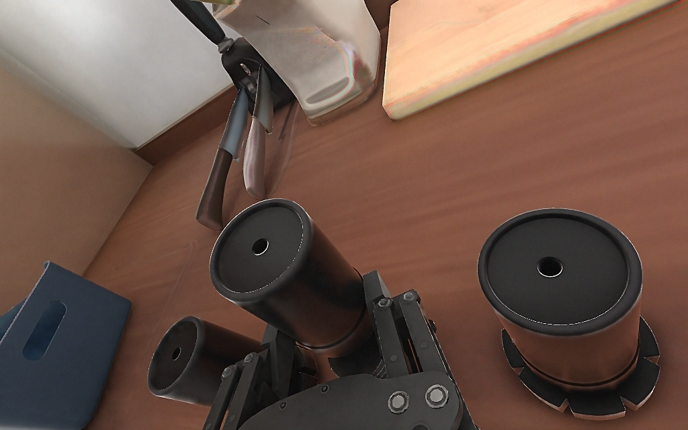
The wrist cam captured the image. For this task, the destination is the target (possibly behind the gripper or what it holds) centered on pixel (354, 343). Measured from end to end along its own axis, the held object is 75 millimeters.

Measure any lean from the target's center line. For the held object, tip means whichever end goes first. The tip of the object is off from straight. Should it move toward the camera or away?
toward

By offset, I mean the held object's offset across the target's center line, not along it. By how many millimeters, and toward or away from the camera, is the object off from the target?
9.9 mm away from the camera.

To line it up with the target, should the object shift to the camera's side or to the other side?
the camera's side

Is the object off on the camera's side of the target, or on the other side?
the other side

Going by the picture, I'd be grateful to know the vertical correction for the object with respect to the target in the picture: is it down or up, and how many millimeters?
Down, 8.6 mm

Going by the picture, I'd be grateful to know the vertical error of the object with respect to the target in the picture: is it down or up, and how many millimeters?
Up, 8.6 mm
